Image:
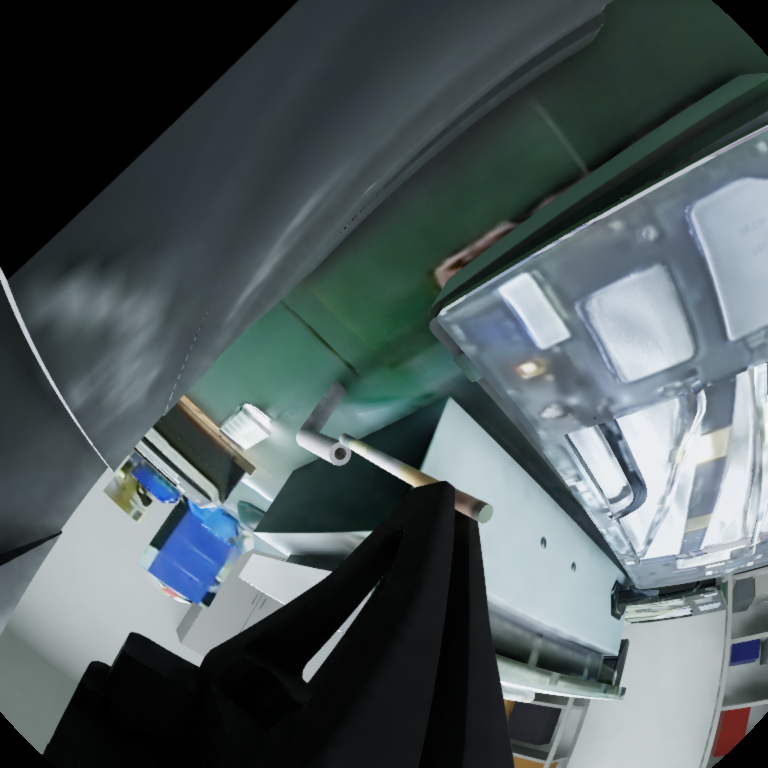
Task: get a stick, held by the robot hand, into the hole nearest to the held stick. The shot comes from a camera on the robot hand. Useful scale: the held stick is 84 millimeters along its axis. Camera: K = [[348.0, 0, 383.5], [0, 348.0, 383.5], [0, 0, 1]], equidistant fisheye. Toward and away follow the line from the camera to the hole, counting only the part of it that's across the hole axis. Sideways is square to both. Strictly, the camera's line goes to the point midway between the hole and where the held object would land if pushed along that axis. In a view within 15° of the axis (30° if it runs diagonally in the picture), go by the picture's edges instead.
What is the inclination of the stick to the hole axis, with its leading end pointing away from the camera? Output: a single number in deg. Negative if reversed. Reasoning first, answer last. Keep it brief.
If it were straight, the stick would be seen about 26° from end-on
It's seen about 26° from end-on
Its back end leans 26 - 26 = 0°
So: 0
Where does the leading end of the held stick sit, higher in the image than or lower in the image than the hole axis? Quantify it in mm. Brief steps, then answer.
Leading end at (344, 438), hole at (340, 453)
Gap along the axis ≈ 3.4 mm
Pushed straight in, it lands at (340, 437)
Its miss has a component of 15.3 px up in the image
Scale that way ≈ 2.28 px/mm
Offset = 15.3 / 2.28 = 6.7 mm
So: Higher, 6.7 mm
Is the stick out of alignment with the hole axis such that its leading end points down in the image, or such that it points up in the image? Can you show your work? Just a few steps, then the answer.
Leading end at (344, 438)
50 mm back along its center line: (406, 473)
If it were straight, that would be at (413, 462)
The difference has a component of 12.6 px down in the image
At about 3.28 px/mm, that's 12.6 / 3.28 = 3.8 mm
Its back end leans asin(3.8 / 50) = 4° that way, so its leading end points up in the image
So: Up
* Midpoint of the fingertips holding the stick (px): (444, 491)
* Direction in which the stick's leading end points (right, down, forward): [-0.48, -0.07, 0.88]
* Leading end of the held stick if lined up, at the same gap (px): (343, 455)
